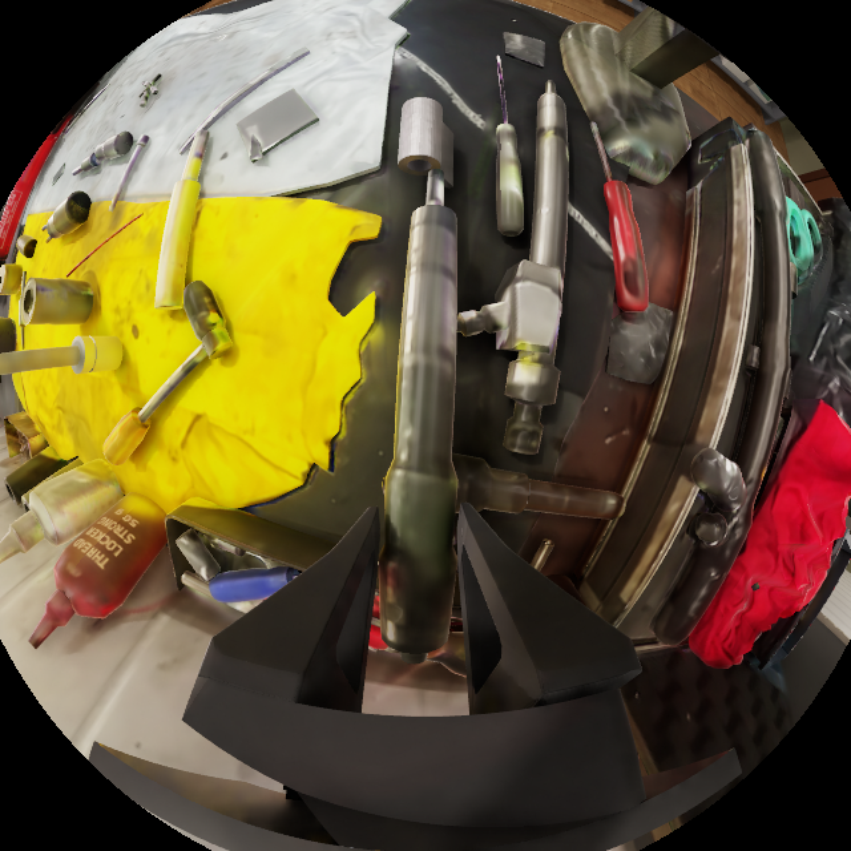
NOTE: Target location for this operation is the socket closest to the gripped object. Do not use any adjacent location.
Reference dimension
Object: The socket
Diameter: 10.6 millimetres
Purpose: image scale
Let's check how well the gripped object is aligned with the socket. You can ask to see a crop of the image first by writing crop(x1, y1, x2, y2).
crop(350, 100, 490, 240)
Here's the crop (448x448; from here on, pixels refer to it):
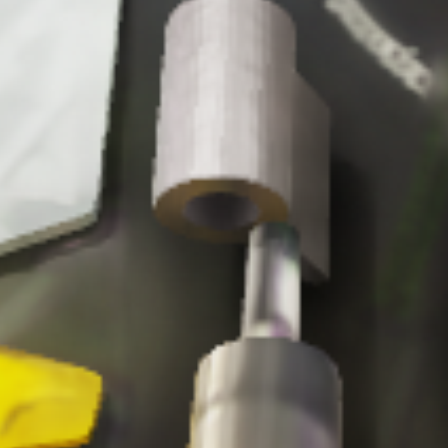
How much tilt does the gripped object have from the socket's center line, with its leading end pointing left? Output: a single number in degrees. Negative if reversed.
-0.9
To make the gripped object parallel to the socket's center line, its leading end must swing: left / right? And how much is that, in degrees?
Left, 0.9 degrees
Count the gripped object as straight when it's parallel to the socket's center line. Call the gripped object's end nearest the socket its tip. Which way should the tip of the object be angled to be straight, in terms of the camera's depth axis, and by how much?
Toward the camera, 14.6°
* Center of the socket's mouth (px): (221, 211)
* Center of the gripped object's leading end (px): (275, 235)
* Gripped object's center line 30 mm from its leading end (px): (268, 388)
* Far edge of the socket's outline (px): (221, 229)
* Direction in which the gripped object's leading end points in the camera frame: [0.04, -1.00, 0.02]
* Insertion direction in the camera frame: [0.03, -0.97, -0.23]
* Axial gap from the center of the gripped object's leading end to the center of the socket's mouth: 2 mm
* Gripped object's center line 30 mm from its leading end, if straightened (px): (269, 414)
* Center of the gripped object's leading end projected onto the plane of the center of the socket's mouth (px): (275, 226)
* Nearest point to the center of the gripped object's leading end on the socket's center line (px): (220, 219)
